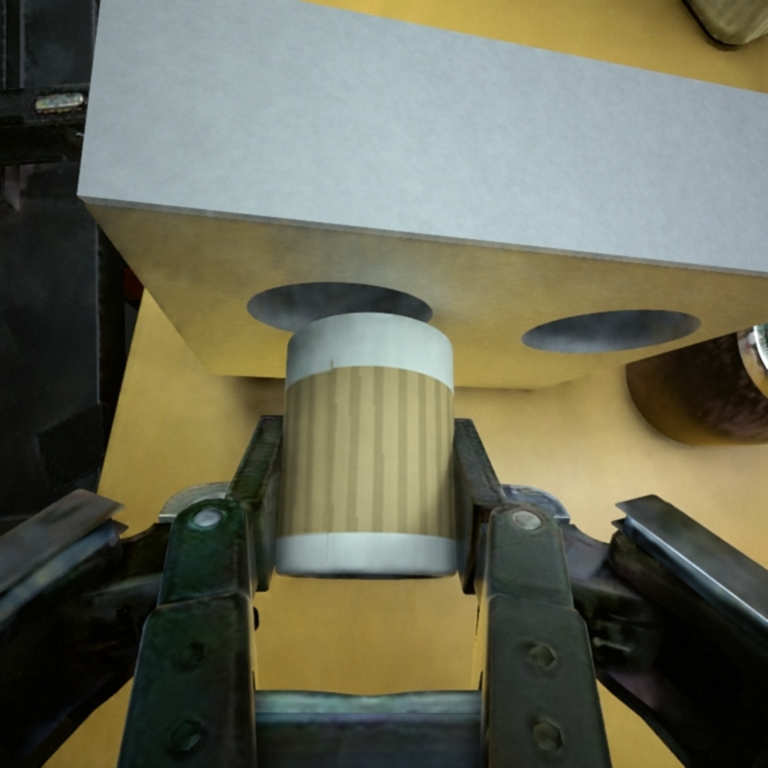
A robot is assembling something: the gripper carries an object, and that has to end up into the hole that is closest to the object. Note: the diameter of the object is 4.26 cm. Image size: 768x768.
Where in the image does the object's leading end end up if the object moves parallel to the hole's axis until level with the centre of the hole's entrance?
(370, 328)
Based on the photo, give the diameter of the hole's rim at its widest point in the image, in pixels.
186
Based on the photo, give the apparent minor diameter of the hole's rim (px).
56
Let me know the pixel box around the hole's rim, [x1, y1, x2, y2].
[246, 281, 432, 338]
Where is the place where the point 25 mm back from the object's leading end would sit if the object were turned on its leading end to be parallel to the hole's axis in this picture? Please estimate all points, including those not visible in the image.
(368, 451)
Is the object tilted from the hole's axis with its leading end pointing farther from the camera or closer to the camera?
Farther
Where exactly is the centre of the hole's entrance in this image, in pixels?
(341, 315)
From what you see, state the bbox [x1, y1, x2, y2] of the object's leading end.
[287, 312, 452, 386]
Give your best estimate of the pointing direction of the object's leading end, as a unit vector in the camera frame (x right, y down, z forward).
[0.01, -0.92, 0.39]
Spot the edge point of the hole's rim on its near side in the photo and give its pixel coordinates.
(338, 282)
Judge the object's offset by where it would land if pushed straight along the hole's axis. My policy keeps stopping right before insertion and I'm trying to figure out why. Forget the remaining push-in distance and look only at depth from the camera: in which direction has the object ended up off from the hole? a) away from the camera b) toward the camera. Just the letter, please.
a
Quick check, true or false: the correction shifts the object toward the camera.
True
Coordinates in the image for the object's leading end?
(370, 355)
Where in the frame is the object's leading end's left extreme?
(287, 352)
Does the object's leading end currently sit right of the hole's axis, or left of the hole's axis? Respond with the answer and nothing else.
Right
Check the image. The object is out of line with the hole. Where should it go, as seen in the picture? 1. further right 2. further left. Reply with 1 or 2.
2
